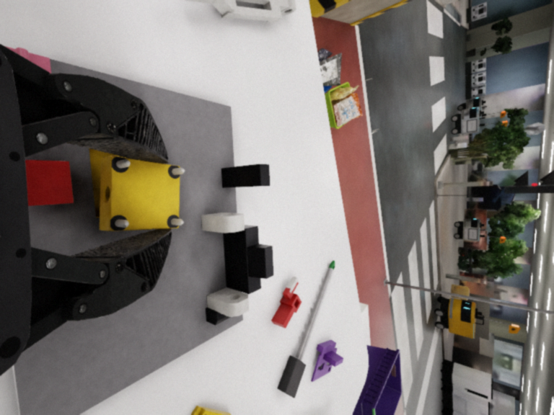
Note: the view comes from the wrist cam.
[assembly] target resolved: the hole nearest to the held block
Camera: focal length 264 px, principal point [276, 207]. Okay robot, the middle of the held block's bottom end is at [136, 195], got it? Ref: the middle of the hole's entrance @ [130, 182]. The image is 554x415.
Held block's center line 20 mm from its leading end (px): [149, 195]
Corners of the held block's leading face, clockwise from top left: [100, 158], [167, 168], [166, 226], [98, 229]
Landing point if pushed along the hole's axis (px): [130, 196]
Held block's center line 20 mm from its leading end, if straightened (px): [149, 195]
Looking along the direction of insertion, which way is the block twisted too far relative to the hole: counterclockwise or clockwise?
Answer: clockwise
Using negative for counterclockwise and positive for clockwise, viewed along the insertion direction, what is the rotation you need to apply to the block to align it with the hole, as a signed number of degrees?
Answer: -6°
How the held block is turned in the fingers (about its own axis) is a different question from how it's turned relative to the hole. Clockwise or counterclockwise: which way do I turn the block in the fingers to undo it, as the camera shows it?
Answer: counterclockwise
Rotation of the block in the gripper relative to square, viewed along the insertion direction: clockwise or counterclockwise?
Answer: Clockwise
